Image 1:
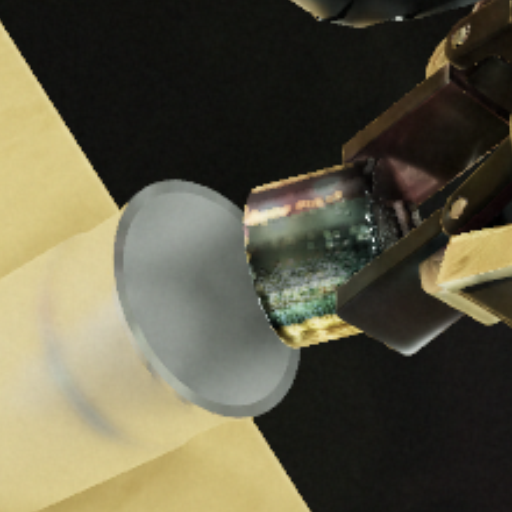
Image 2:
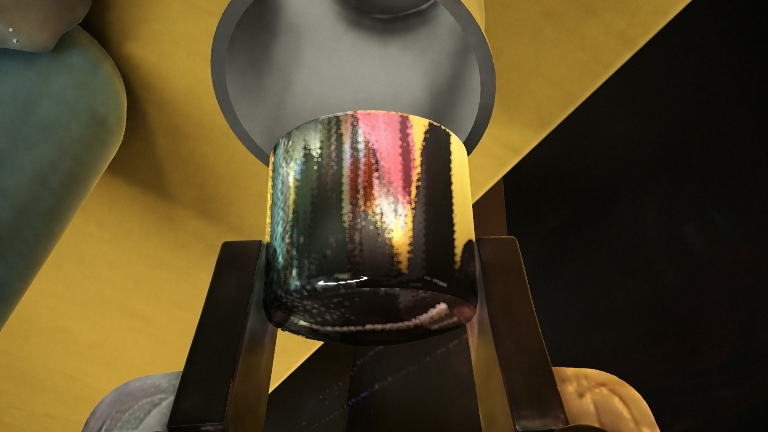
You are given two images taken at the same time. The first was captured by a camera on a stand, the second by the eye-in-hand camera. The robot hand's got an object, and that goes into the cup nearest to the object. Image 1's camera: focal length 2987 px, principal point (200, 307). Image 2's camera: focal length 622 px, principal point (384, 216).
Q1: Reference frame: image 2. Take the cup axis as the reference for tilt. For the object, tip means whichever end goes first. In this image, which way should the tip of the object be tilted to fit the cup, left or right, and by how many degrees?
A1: Right, 9.8 degrees
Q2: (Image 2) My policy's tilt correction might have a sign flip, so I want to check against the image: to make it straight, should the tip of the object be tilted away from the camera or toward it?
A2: The tip should be tilted away from the camera.
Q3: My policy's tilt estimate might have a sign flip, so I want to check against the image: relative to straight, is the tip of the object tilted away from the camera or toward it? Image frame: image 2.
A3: The tip is tilted toward the camera.
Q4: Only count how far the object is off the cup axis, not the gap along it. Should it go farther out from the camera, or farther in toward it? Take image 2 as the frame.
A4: Farther in toward the camera, 4.5 mm.
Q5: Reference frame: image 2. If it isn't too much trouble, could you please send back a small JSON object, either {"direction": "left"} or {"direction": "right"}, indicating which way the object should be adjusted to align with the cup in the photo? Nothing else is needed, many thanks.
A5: {"direction": "left"}
